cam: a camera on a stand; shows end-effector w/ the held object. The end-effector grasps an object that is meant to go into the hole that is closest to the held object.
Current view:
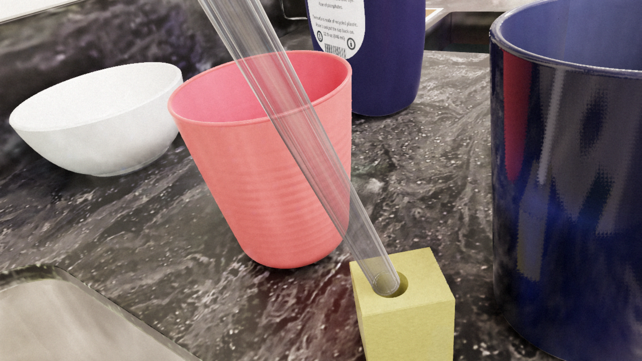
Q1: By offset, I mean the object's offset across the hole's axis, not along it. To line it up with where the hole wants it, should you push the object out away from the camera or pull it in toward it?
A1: Push out

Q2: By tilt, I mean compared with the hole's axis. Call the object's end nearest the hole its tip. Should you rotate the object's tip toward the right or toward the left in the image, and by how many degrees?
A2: Toward the left, 13.0°

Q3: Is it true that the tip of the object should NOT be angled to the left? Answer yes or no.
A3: no

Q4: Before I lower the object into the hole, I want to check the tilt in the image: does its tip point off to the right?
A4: Yes

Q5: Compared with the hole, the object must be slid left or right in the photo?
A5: Right

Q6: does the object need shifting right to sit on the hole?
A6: yes

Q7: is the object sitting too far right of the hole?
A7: no

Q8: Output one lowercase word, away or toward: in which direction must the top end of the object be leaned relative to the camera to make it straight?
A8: away

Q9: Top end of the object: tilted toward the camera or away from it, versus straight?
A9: Toward

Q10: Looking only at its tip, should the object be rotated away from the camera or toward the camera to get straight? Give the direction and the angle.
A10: Toward the camera, 12.2°
